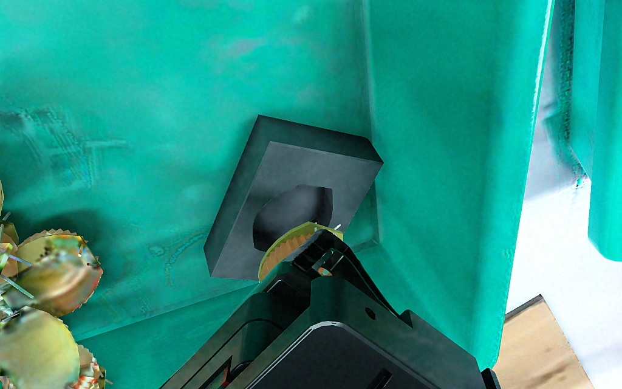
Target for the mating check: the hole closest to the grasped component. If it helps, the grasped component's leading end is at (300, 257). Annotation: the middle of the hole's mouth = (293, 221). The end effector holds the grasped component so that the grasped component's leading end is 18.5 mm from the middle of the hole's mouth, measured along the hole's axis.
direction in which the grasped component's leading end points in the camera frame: [-0.29, -0.62, 0.73]
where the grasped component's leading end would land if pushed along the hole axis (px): (286, 222)

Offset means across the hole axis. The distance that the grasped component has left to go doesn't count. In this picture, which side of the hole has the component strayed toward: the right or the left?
It has strayed toward the left.

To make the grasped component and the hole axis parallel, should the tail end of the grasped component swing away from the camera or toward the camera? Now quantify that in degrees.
0°

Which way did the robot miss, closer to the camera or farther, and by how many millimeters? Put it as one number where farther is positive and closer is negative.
-0.8 mm

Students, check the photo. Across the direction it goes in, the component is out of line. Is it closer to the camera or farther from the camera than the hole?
Closer
